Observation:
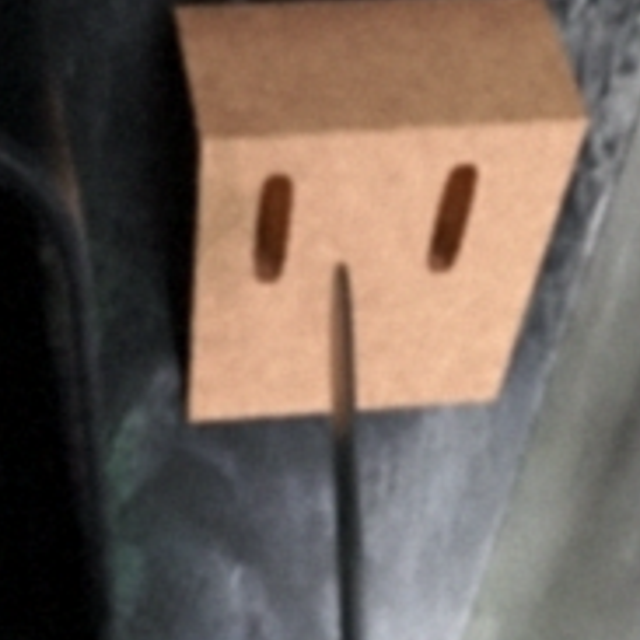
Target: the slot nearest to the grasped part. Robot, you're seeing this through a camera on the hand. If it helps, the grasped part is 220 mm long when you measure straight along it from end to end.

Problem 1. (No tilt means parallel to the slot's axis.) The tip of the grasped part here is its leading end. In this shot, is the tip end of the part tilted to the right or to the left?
It's tilted to the right.
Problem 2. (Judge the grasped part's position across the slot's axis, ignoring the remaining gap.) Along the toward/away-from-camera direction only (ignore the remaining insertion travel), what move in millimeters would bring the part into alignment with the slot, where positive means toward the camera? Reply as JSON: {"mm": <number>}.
{"mm": -6}
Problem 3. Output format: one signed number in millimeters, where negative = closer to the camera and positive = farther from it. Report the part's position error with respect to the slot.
-6
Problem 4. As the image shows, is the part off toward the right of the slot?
Yes
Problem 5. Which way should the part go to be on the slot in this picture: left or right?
left
